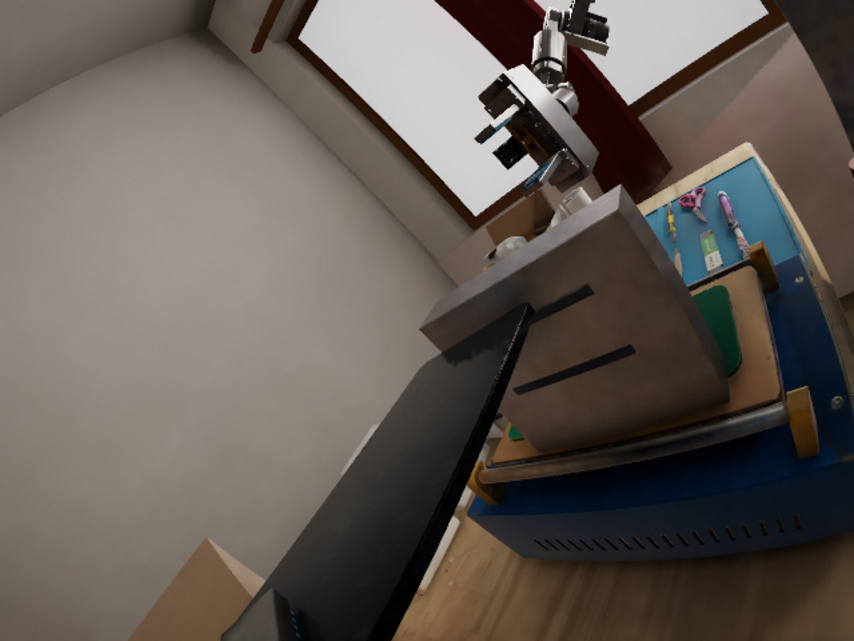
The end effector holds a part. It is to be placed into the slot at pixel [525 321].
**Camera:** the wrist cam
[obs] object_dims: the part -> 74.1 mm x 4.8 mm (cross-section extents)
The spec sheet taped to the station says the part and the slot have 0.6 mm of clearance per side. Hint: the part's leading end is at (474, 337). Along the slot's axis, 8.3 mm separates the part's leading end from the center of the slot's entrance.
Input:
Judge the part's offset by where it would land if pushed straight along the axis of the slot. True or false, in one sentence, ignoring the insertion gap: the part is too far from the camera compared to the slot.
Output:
True, it is too far from the camera.
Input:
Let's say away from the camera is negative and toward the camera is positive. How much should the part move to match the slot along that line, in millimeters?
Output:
+17 mm
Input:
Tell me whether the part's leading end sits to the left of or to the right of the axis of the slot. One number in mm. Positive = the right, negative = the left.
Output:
-19
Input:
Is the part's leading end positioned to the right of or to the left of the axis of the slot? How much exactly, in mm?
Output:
left, 19 mm
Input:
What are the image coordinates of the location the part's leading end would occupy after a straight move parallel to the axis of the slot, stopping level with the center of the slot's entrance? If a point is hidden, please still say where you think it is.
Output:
(480, 327)
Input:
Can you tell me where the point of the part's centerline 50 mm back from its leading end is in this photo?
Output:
(437, 401)
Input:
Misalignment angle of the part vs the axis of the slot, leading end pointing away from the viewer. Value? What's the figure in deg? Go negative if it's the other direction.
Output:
11
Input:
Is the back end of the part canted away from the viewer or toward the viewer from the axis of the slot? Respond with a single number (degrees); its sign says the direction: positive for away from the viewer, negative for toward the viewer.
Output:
-11
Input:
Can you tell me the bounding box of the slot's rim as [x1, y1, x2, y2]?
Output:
[468, 283, 594, 350]
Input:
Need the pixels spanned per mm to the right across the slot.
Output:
2.1
